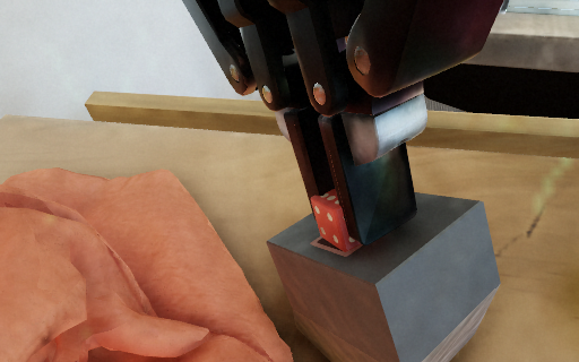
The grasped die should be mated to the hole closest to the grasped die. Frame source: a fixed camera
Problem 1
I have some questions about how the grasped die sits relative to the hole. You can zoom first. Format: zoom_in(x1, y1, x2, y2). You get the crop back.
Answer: zoom_in(290, 170, 420, 300)
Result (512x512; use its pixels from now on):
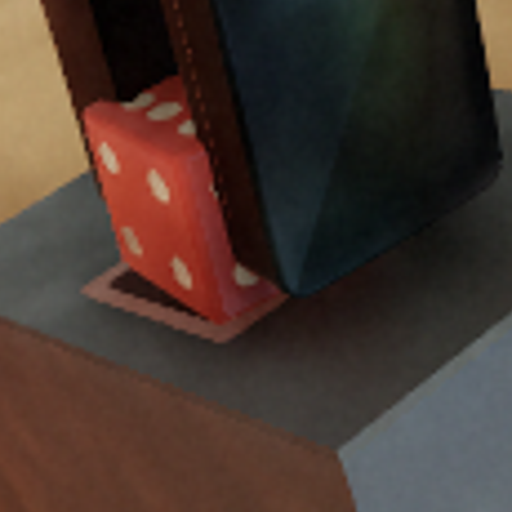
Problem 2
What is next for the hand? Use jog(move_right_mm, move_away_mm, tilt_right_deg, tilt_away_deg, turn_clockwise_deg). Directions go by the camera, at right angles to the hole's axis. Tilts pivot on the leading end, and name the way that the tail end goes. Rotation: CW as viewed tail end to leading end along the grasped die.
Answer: jog(-1.1, 2.4, -3, 3, -9)
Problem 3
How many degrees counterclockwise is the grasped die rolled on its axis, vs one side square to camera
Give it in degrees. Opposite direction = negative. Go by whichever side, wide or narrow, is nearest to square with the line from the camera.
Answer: 28
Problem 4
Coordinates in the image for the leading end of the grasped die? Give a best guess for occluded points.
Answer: (244, 257)
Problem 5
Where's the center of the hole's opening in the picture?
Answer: (230, 258)
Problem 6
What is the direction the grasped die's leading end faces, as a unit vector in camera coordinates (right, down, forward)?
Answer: [0.26, 0.90, 0.35]
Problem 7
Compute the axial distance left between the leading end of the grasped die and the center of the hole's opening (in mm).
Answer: 0.9 mm
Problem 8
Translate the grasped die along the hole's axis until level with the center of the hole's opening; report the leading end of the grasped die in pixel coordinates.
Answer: (248, 267)
